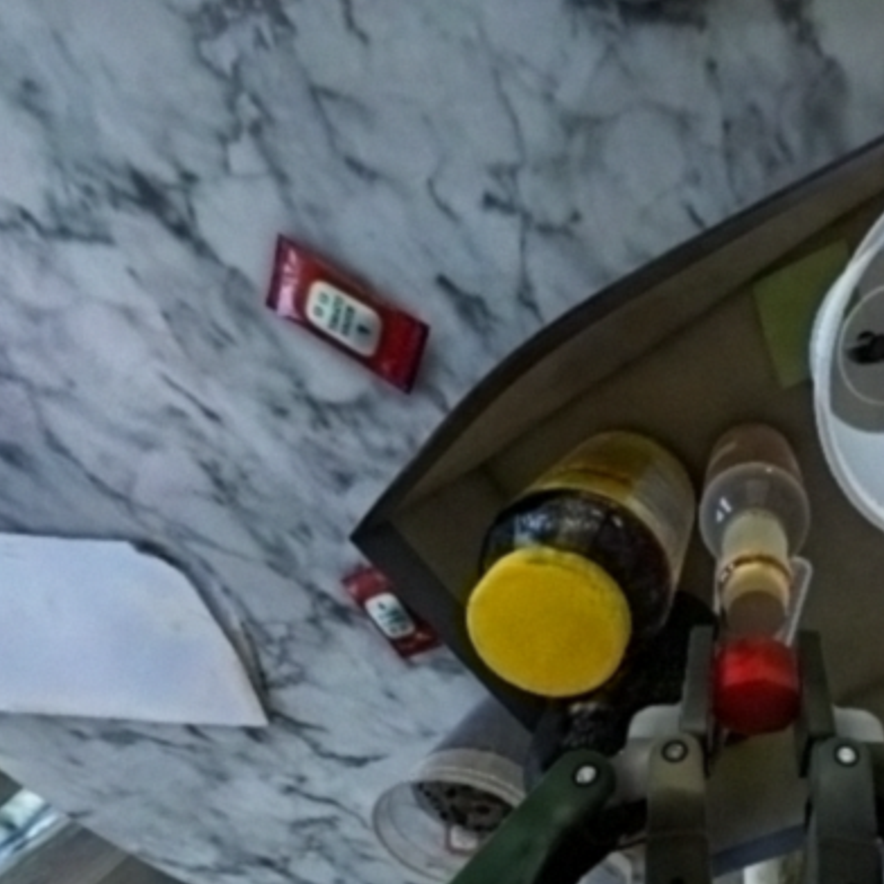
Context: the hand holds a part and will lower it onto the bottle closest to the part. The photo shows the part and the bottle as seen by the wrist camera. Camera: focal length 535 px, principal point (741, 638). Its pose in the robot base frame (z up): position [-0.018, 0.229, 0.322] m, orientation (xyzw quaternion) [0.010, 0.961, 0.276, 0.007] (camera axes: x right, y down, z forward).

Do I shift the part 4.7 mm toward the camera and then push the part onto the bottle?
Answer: Not yet. Swing the part's back end 13 degrees toward the camera, pivoting on its leading end. Then make that move, and slide it straight on.
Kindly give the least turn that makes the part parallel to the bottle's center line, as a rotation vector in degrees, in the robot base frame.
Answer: [13, 0, 0]
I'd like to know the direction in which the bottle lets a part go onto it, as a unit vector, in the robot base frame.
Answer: [0.00, 0.00, -1.00]
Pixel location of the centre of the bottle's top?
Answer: (756, 616)
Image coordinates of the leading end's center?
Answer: (755, 667)
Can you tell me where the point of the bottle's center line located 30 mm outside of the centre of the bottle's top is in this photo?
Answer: (757, 673)
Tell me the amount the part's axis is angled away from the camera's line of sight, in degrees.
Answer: 49 degrees
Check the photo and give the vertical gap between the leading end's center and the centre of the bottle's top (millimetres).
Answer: 20.9 mm
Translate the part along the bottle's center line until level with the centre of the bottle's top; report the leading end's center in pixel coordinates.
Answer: (754, 629)
